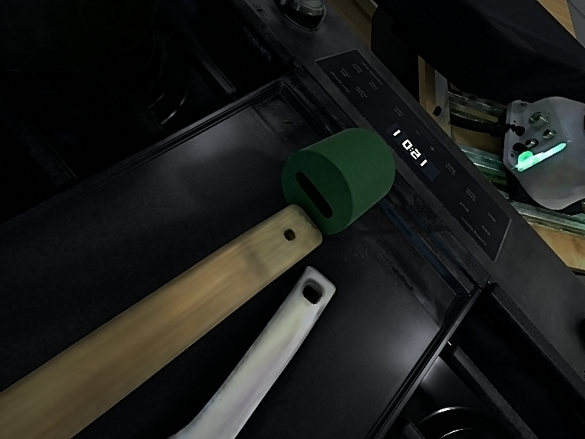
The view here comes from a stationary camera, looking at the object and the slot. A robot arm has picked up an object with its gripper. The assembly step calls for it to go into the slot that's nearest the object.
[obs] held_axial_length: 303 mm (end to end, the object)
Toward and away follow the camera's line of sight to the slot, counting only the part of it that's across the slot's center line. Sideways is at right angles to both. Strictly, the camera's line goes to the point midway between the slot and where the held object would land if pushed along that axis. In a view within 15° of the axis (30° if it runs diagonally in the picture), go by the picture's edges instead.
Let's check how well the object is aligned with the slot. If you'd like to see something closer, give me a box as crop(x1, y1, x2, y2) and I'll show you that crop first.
crop(140, 140, 390, 390)
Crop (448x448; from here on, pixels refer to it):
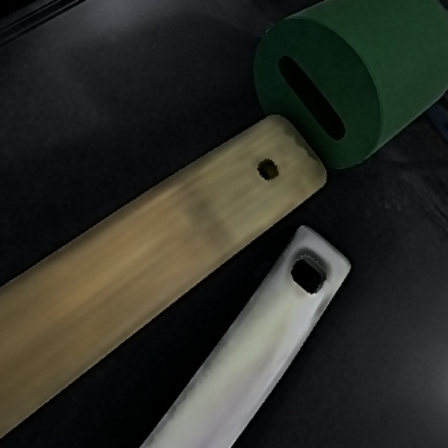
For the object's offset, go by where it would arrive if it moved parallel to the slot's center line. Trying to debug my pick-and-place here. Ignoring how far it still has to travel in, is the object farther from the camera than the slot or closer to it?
Farther
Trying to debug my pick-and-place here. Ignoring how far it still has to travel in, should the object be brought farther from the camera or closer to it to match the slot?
Closer
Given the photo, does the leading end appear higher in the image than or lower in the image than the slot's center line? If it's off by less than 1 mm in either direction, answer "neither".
lower
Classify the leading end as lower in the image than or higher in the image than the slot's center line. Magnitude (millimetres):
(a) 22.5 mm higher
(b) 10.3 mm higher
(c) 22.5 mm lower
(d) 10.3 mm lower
d
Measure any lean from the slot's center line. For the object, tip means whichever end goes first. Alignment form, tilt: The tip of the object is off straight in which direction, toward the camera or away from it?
The tip is off straight by 2° away from the camera.
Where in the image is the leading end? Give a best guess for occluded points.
[302, 146]
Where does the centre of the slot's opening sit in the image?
[311, 97]
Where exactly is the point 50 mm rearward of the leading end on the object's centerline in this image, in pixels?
[175, 238]
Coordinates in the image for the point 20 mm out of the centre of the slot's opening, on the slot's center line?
[263, 127]
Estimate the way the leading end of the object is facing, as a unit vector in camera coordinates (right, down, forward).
[0.65, -0.44, 0.63]
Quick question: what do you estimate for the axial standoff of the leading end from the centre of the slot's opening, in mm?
1.8 mm
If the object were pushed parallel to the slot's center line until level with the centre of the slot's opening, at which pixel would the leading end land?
[306, 143]
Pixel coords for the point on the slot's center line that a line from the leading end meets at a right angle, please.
[307, 100]
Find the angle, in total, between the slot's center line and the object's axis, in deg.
2°
